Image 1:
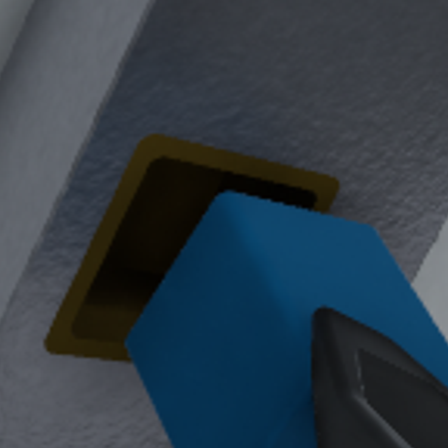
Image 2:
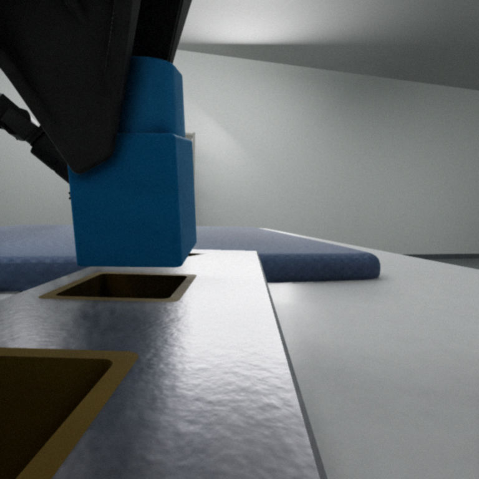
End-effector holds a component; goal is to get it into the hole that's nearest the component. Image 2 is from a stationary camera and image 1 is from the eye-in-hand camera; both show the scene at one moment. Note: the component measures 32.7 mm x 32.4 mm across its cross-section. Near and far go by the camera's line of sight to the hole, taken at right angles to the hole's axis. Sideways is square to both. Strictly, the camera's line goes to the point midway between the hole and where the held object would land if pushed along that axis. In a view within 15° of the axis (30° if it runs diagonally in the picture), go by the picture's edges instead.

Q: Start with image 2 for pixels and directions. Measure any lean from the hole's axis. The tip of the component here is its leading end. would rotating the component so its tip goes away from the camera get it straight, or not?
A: no

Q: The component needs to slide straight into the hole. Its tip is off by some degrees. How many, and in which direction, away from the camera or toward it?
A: 8 degrees, away from the camera.

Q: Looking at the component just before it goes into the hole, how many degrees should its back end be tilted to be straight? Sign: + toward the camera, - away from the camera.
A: -8°

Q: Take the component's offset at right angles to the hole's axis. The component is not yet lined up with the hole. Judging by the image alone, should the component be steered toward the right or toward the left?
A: Toward the left

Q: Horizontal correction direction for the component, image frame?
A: left

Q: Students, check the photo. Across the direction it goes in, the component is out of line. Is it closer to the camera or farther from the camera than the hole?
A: Farther

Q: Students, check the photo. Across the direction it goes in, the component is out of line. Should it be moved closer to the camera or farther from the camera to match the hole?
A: Closer

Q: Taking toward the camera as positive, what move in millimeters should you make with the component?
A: 1.7 mm

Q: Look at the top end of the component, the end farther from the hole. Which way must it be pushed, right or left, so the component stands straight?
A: Right

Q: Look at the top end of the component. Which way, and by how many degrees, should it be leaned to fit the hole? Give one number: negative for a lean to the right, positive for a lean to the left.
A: -4°

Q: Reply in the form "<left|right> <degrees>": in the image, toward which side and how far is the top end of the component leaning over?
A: left 4
